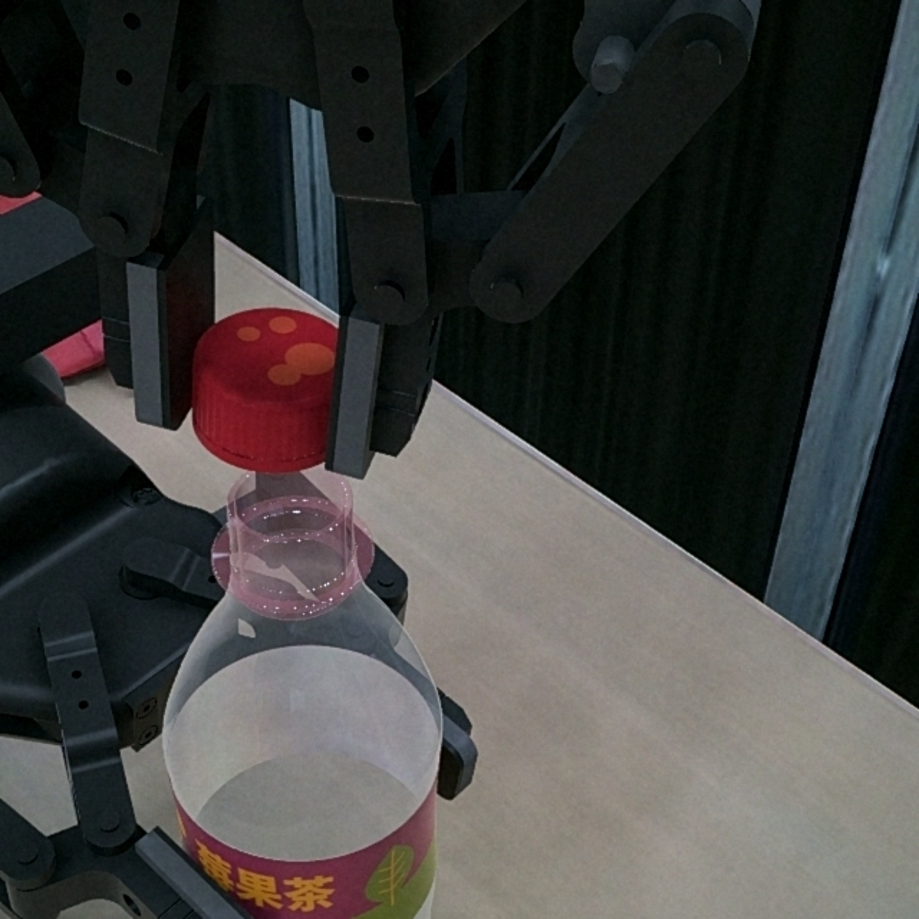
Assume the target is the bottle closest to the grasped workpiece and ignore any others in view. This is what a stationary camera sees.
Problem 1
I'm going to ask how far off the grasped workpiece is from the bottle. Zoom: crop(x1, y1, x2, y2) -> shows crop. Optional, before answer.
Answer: crop(120, 280, 450, 610)
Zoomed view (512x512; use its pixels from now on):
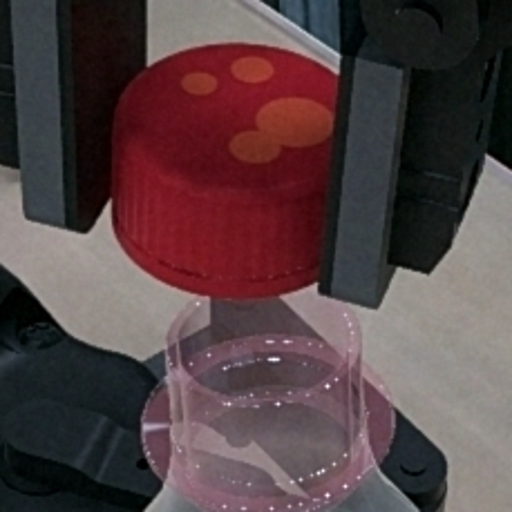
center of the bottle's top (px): x=263, y=337
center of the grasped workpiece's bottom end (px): x=237, y=216
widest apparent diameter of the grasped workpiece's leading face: 250 px
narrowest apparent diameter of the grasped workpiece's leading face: 163 px
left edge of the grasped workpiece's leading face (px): x=110, y=218
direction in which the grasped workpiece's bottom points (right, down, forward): [-0.11, 0.73, 0.67]
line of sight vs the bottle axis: 47°
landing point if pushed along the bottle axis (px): x=251, y=363
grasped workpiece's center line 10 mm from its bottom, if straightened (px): x=231, y=150
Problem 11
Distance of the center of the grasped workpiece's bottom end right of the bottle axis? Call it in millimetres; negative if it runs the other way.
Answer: -1.8
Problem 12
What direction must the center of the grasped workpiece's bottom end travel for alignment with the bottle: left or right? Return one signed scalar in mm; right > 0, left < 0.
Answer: 1.8
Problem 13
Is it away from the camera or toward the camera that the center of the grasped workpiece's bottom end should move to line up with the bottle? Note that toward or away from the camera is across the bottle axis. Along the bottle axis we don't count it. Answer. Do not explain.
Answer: away
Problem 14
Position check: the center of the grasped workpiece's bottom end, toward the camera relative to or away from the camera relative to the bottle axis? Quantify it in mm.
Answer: 4.6 mm toward
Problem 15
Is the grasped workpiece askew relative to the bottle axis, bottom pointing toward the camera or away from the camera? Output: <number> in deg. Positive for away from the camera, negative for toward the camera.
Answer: 2
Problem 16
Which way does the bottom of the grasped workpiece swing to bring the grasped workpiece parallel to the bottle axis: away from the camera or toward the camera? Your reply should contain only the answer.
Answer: toward
